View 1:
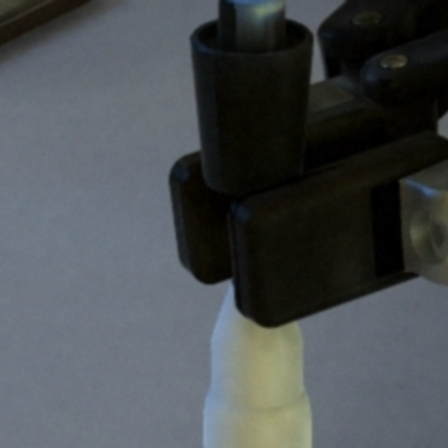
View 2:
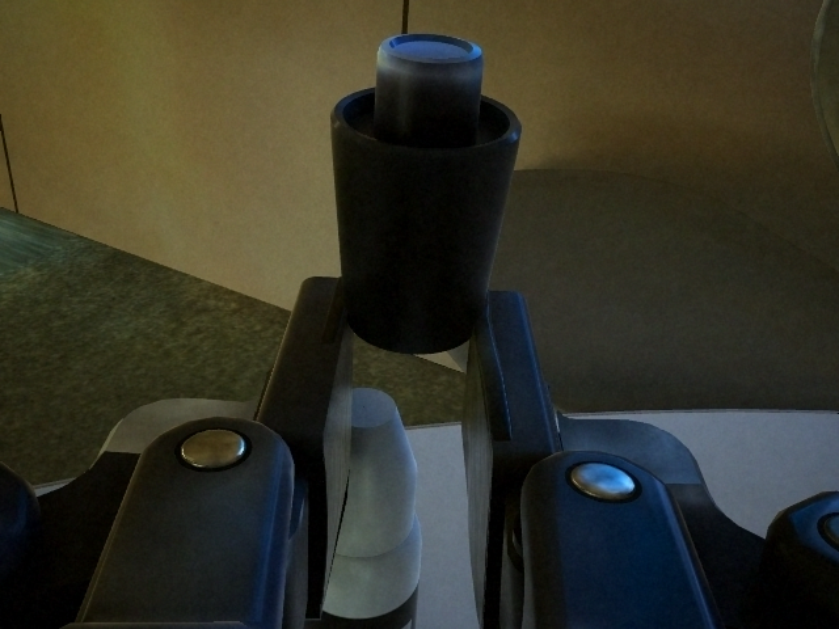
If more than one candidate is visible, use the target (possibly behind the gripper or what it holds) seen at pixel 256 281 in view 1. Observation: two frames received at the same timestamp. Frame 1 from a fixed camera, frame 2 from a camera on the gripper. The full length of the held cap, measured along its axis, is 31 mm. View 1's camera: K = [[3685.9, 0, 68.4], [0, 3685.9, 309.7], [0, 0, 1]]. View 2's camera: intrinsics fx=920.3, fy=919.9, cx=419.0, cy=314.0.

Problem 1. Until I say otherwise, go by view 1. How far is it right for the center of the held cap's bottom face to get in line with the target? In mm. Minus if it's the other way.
+0.5

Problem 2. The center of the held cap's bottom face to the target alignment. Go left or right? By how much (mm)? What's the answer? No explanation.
right, 0.5 mm

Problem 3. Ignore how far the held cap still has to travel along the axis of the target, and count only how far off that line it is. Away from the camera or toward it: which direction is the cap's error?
Away from the camera.

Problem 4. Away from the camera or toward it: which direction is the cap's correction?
Toward the camera.

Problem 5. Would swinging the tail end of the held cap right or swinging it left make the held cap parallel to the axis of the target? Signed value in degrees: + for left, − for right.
0.0

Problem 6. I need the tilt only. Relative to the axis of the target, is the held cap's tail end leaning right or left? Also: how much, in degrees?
0.0°

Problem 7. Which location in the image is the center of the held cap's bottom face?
x=252, y=178

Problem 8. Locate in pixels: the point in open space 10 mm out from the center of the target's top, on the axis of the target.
x=256, y=222

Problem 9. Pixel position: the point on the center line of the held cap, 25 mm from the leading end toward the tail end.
x=251, y=27

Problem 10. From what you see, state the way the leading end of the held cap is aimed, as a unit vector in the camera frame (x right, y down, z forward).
[0.03, 0.92, 0.40]

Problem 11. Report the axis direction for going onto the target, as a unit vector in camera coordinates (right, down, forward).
[0.03, 0.91, 0.40]

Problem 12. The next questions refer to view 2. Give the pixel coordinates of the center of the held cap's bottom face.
x=412, y=317

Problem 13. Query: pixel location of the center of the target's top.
x=363, y=407

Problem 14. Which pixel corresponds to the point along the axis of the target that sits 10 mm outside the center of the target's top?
x=366, y=339

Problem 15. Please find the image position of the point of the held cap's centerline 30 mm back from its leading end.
x=431, y=52

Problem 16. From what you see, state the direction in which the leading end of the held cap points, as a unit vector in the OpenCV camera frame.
[-0.06, 0.84, 0.53]

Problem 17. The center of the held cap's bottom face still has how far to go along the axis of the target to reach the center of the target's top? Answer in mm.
15.0 mm

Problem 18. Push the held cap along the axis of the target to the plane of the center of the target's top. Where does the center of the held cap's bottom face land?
x=405, y=421

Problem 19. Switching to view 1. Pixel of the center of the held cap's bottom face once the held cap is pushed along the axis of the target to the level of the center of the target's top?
x=253, y=267
